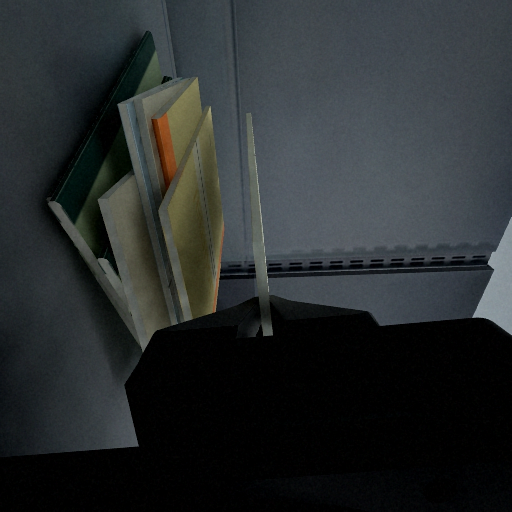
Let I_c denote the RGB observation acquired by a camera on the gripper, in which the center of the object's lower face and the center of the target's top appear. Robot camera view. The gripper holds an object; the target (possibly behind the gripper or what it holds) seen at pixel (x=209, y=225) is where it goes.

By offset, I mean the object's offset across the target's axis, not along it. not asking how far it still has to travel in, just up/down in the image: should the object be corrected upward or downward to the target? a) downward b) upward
b
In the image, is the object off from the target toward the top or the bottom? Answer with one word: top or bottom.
bottom
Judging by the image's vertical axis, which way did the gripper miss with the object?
Down
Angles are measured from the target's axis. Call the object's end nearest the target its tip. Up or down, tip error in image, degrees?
Down 3°
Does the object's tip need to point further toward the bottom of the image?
No
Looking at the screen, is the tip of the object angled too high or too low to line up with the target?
Too low
